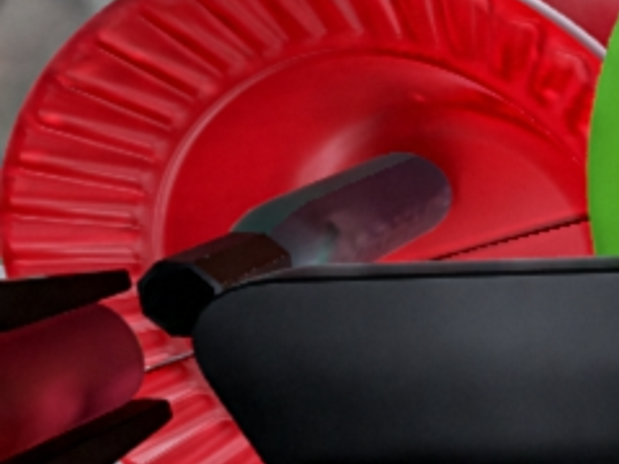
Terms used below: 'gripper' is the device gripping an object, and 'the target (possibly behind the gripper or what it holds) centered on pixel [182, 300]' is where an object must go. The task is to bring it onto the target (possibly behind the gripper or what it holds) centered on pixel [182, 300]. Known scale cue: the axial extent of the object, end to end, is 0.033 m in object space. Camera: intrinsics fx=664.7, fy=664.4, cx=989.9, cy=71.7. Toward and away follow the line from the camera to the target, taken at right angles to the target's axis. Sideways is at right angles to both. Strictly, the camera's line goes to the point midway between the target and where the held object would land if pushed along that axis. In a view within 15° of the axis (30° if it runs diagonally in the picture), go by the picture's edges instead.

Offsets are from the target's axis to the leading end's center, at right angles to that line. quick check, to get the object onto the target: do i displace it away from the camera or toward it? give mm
toward the camera, 5 mm
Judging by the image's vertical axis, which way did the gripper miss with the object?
Down
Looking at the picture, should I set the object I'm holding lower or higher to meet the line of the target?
higher
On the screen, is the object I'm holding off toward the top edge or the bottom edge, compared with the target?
bottom
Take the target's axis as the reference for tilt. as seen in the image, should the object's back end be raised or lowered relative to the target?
it should be lowered.
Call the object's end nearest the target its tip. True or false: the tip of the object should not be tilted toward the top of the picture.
False
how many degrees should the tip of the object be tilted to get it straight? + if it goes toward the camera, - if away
-10°
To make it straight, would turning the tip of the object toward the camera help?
No
